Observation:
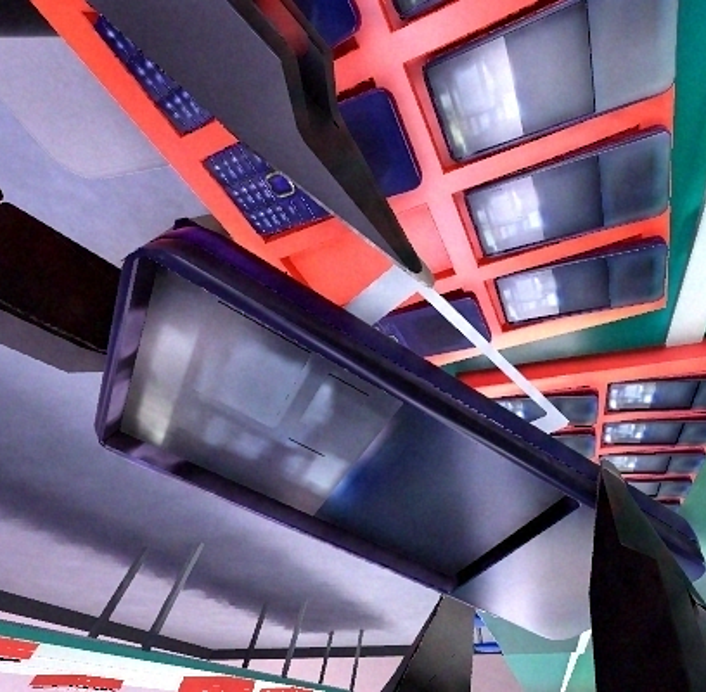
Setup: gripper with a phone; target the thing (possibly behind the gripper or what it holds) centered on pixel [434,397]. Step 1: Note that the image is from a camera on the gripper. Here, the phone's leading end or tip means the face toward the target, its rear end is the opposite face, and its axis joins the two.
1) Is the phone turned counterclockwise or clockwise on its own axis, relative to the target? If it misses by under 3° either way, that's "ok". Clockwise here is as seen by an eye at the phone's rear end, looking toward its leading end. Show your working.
Across its leading end, its midline runs from (154, 322) to (616, 564)
Matched to the target, that would run from (187, 258) to (567, 585)
So it's rolled about 16° counterclockwise
Answer: counterclockwise
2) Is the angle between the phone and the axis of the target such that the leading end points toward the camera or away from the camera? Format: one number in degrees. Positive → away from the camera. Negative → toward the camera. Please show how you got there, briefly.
If it were straight, the phone would be seen about 61° from end-on
It's seen about 50° from end-on
Its rear end leans 61 - 50 = 11° toward the camera, so its leading end points away from the camera
Answer: +11
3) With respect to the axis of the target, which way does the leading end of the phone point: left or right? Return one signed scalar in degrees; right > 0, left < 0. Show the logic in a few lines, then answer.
Leading end at (428, 466)
10 mm back along its center line: (421, 503)
If it were straight, that would be at (425, 508)
The difference has a component of 4.4 px left
At about 4.61 px/mm, that's 4.4 / 4.61 = 1.0 mm
Its rear end leans asin(1.0 / 10) = 6° that way, so its leading end points right
Answer: +6
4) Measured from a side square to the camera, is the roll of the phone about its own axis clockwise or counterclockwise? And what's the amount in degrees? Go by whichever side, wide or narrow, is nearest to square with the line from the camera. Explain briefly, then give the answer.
Across its leading end, its midline runs from (154, 322) to (616, 564)
Square to the camera, that would run from (159, 415) to (680, 513)
So it's rolled about 24° clockwise
Answer: clockwise, 24°
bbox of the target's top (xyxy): [269, 257, 572, 473]
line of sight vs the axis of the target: 51°
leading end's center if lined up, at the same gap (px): (429, 465)
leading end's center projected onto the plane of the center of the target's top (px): (434, 397)
